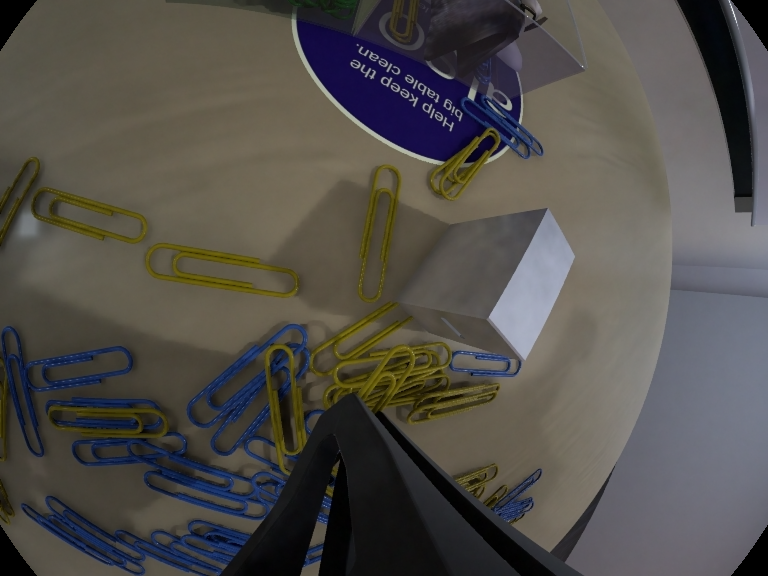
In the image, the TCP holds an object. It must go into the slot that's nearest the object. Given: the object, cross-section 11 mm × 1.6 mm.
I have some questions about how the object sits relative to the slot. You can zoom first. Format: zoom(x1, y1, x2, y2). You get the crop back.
zoom(340, 240, 520, 420)
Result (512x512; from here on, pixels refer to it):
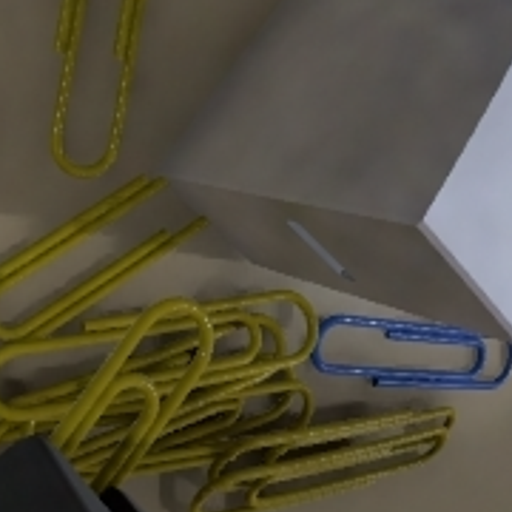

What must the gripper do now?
Twist the object 5° counterclockwise, as seen from its back end. Shift the object 8 mm right and 1 mm to the far side. Then guide it straight in.

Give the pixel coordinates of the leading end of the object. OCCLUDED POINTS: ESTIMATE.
(199, 305)

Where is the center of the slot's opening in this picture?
(321, 251)

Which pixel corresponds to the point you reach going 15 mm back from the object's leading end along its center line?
(116, 420)

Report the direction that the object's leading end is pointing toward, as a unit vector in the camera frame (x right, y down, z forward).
[0.59, -0.77, 0.25]

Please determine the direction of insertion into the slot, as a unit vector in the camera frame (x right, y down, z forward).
[0.59, -0.77, 0.24]

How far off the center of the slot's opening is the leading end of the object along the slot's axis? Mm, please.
13 mm

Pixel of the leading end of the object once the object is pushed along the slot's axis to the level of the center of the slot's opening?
(265, 211)

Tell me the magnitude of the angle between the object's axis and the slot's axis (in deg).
1
